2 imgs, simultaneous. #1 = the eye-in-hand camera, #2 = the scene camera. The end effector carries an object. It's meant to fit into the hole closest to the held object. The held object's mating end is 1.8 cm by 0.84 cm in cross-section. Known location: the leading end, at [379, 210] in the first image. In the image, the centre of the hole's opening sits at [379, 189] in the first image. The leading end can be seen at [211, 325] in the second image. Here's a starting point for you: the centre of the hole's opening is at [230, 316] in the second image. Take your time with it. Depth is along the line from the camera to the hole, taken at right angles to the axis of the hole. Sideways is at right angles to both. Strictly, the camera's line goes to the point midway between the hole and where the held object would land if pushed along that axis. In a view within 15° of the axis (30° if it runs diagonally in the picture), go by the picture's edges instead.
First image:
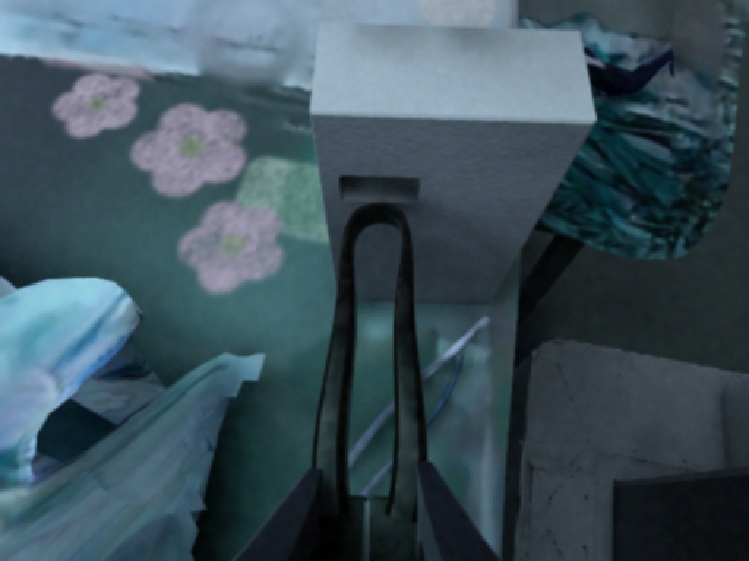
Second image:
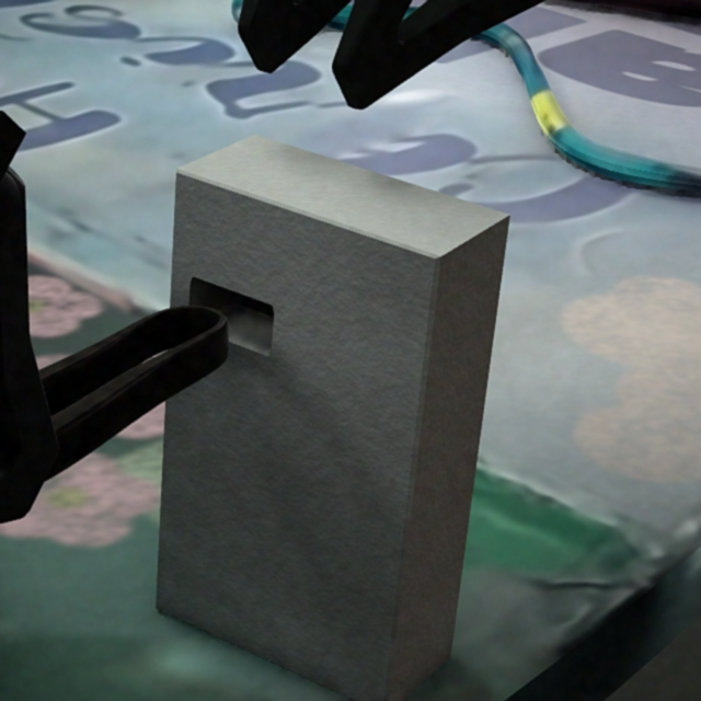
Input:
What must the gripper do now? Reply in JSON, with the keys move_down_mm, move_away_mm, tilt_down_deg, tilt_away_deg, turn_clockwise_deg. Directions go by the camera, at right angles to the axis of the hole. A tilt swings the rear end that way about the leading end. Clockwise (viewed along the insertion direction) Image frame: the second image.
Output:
{"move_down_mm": 0.1, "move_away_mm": 0.2, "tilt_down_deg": 0, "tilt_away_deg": 0, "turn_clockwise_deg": 7}
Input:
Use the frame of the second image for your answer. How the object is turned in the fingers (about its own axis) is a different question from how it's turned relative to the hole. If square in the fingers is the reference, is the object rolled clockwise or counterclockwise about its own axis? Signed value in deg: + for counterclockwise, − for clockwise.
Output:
6
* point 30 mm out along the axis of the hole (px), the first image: [375, 292]
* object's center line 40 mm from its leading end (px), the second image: [85, 396]
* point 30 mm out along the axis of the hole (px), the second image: [139, 366]
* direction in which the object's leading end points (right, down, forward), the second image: [0.53, -0.34, 0.77]
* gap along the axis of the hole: 6.5 mm
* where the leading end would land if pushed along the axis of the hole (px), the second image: [230, 315]
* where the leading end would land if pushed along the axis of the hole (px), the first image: [379, 189]
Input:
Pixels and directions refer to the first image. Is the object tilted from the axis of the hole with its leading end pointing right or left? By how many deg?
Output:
0°
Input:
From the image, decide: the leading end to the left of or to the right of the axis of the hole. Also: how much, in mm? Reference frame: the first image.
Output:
0.0 mm
